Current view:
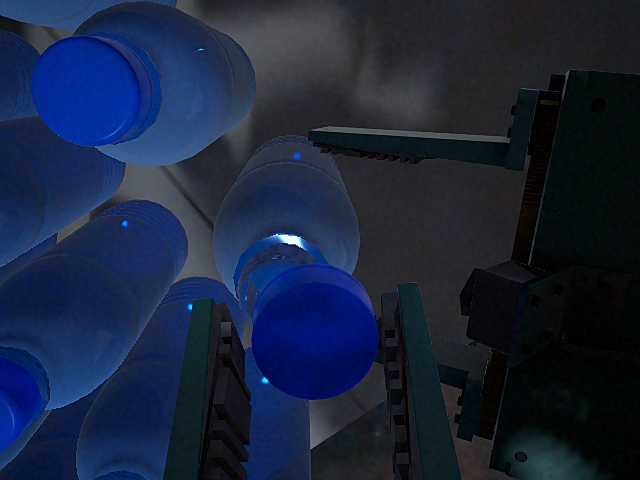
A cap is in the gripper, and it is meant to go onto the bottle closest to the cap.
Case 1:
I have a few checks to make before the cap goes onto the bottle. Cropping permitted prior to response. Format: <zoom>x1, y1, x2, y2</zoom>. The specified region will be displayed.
<zoom>150, 170, 440, 460</zoom>
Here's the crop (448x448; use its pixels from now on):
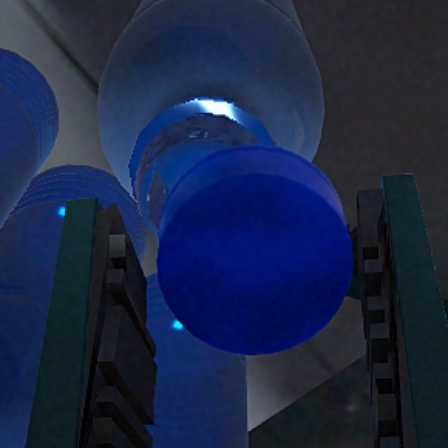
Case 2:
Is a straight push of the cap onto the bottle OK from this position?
No. Shift the cap 8.6 mm left and 6.5 mm away from the camera. Then guide it straight on.
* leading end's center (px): x=252, y=232
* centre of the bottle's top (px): x=203, y=201
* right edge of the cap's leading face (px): x=345, y=234
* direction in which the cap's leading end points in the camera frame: [-0.04, -0.28, 0.96]
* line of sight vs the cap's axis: 24°
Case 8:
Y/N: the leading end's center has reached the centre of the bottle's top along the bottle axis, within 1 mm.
no
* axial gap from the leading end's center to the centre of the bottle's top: 28.5 mm
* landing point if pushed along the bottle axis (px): x=250, y=170
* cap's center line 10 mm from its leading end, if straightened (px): x=253, y=260
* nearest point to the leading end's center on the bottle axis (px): x=196, y=268
